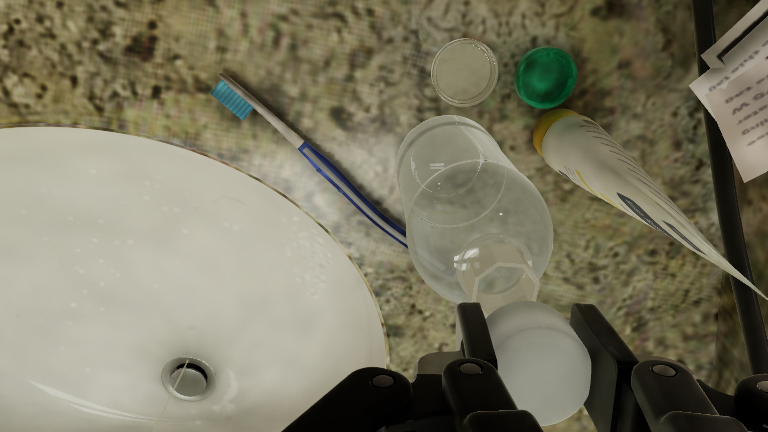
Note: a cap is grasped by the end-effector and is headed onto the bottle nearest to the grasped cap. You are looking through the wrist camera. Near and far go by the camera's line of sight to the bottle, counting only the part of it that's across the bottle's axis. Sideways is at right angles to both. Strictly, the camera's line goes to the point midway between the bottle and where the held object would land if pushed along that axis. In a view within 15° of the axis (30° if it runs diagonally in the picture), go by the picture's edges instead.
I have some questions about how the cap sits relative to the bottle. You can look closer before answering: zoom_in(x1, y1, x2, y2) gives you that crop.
zoom_in(410, 212, 630, 432)
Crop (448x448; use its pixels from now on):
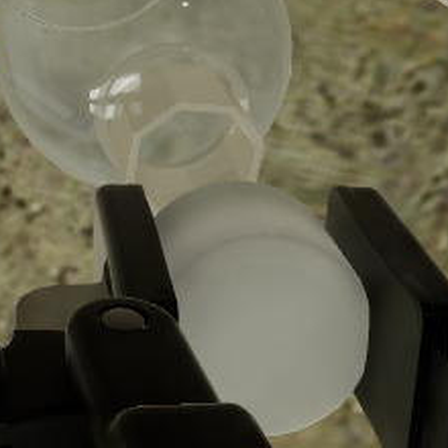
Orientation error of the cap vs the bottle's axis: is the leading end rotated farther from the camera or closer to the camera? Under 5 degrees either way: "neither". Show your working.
Leading end at (232, 277)
10 mm back along its center line: (248, 308)
If it were straight, that would be at (251, 321)
The difference has a component of 12.1 px closer to the camera
At about 6.16 px/mm, that's 12.1 / 6.16 = 2.0 mm
Its rear end leans asin(2.0 / 10) = 12° that way, so its leading end points farther from the camera
Final answer: farther
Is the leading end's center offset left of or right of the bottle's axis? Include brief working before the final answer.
Leading end at (232, 277), bottle at (194, 164)
Gap along the axis ≈ 30.2 mm
Pushed straight on, it lands at (187, 171)
Its miss has a component of 8.8 px left
Scale that way ≈ 6.09 px/mm
Offset = 8.8 / 6.09 = 1.4 mm
Final answer: left
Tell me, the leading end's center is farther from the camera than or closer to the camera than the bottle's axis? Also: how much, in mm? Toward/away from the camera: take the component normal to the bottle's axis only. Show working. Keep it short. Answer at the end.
Leading end at (232, 277), bottle at (194, 164)
Gap along the axis ≈ 30.2 mm
Pushed straight on, it lands at (187, 171)
Its miss has a component of 3.7 px farther from the camera
Scale that way ≈ 5.23 px/mm
Offset = 3.7 / 5.23 = 0.7 mm
Final answer: farther, 0.7 mm
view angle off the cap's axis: 26 degrees
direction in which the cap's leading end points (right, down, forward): [0.04, -0.18, 0.98]
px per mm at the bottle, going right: 6.1
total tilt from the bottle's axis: 11 degrees
